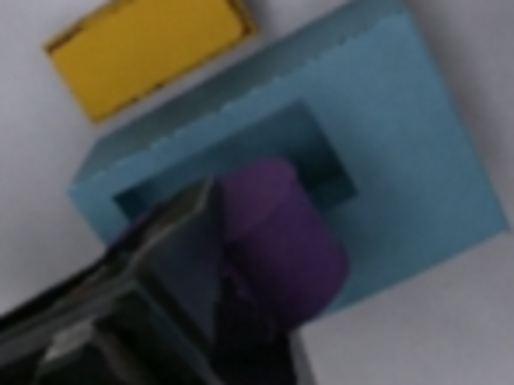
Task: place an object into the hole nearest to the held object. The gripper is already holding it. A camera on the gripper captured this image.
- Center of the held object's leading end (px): (232, 223)
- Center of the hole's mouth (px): (233, 196)
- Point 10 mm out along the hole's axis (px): (231, 213)
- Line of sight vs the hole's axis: 28 degrees
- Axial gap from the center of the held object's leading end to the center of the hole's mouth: 5 mm
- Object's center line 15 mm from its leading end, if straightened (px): (229, 249)
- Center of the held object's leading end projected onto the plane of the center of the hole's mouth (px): (233, 214)
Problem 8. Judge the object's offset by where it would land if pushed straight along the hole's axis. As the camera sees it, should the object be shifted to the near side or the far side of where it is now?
the near side
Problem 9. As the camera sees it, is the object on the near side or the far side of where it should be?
the far side
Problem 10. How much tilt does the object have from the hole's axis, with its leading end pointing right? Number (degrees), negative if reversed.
+5
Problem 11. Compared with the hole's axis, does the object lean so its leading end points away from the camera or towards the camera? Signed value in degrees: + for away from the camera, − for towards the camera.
-6
